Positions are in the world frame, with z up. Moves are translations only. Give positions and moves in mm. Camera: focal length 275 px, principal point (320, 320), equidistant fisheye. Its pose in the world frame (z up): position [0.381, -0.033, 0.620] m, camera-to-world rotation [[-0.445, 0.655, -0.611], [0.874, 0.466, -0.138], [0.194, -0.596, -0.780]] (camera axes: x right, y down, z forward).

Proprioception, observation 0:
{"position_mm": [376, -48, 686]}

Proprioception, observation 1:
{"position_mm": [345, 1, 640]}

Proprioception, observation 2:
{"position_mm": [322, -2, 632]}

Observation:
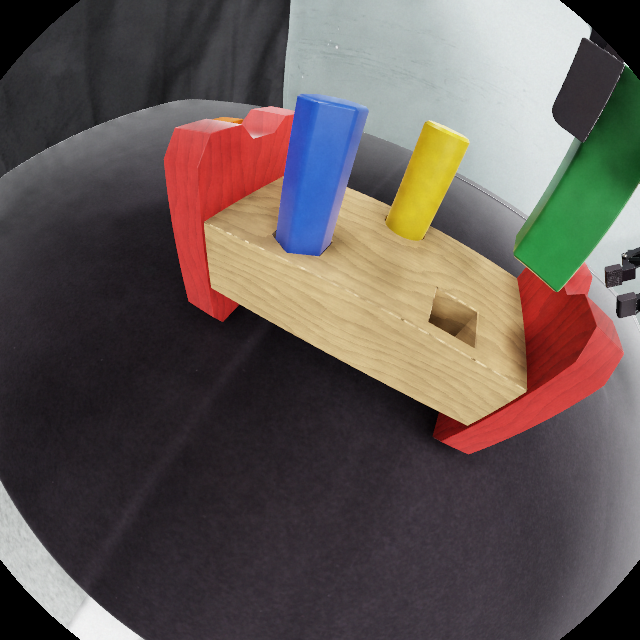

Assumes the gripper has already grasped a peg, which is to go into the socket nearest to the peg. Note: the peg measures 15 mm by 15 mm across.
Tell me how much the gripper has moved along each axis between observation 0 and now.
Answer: [-54, 46, -54]
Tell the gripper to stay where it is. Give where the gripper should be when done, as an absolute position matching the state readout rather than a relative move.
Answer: [322, -2, 632]
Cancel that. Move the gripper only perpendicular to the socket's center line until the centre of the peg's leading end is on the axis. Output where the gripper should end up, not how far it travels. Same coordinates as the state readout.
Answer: [326, -12, 632]
